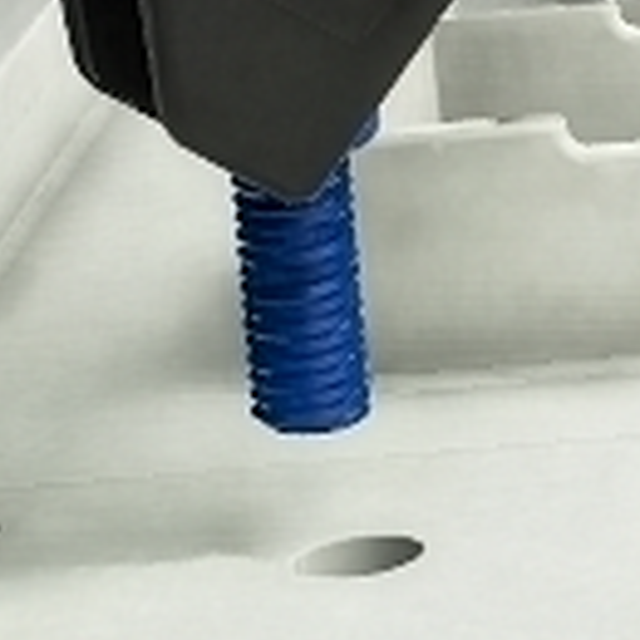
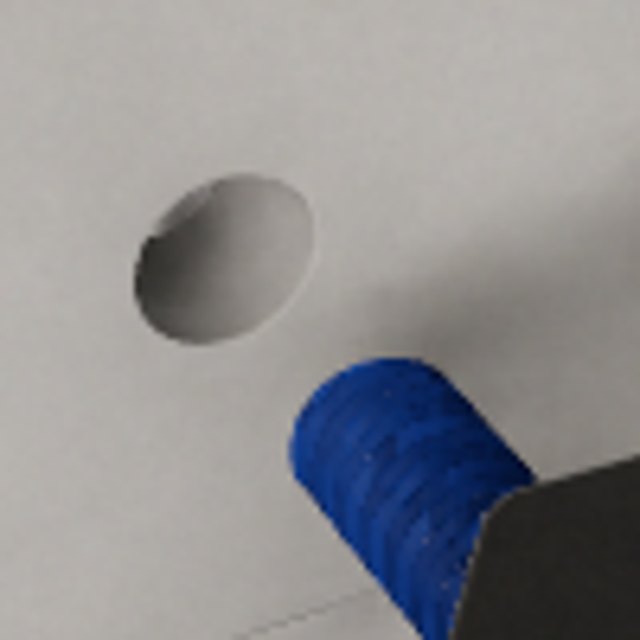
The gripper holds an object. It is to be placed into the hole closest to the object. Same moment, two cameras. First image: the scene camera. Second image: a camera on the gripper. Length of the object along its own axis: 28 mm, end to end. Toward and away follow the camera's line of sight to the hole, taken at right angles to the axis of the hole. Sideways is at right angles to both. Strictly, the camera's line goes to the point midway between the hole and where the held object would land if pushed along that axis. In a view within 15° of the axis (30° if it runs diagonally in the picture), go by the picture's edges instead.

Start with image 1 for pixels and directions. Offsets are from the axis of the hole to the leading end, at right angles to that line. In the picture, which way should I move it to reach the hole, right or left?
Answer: right
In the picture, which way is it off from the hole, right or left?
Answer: left
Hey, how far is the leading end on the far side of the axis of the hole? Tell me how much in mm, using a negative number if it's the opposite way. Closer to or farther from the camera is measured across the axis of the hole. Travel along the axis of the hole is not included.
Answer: 5.0
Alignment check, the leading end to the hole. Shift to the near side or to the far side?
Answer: near side
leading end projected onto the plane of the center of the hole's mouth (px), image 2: (285, 326)
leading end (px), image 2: (373, 429)
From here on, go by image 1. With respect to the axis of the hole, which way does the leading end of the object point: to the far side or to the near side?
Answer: far side
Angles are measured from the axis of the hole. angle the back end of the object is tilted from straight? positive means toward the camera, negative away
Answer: +6.6°
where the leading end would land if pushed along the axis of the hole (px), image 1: (328, 536)
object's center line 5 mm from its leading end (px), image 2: (419, 485)
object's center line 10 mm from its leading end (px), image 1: (299, 276)
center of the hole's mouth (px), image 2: (228, 262)
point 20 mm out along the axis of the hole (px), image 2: (438, 510)
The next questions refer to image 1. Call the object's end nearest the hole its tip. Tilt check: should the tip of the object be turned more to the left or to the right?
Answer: right
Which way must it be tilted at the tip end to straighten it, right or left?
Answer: right
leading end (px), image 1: (311, 413)
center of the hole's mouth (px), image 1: (356, 555)
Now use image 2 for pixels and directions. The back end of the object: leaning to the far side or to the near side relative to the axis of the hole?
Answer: near side
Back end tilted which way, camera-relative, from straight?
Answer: Toward the camera.
